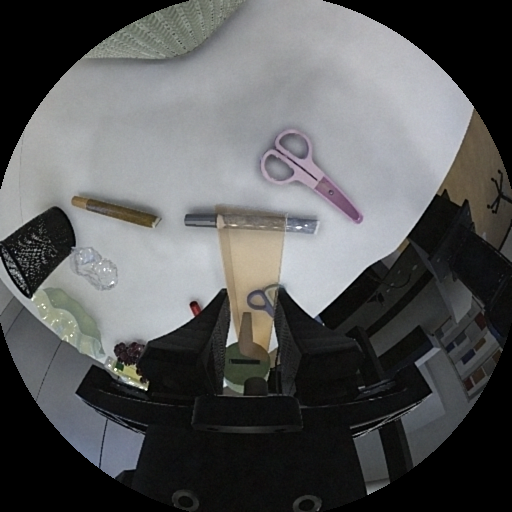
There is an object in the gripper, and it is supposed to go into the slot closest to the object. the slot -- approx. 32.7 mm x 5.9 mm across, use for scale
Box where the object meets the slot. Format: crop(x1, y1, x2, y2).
crop(210, 250, 330, 370)
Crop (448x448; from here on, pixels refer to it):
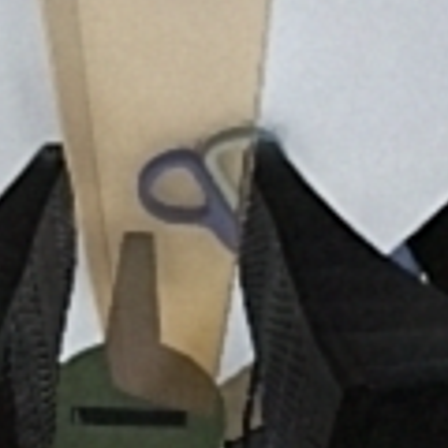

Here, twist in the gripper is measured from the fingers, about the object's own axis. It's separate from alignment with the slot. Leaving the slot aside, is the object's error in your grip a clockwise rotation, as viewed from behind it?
Yes

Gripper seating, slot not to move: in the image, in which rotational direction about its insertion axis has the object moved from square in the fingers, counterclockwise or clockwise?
Clockwise
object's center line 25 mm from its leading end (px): (160, 371)
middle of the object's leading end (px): (162, 400)

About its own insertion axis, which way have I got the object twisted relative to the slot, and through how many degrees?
Clockwise, through 18 degrees.
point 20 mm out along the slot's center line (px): (125, 390)
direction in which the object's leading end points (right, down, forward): [0.00, 0.76, 0.64]

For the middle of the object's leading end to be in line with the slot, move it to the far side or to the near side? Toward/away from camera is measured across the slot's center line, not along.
far side

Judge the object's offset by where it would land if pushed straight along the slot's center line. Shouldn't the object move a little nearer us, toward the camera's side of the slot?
No
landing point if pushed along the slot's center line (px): (162, 427)

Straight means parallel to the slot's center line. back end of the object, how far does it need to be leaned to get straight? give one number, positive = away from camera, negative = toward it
+7°

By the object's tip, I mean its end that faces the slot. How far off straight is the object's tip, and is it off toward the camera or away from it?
7°, away from the camera
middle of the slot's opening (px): (128, 417)

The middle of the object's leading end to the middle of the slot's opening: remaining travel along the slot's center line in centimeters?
Hard to tell from this far: about 1.50 to 3.80 cm. A closer look would help.
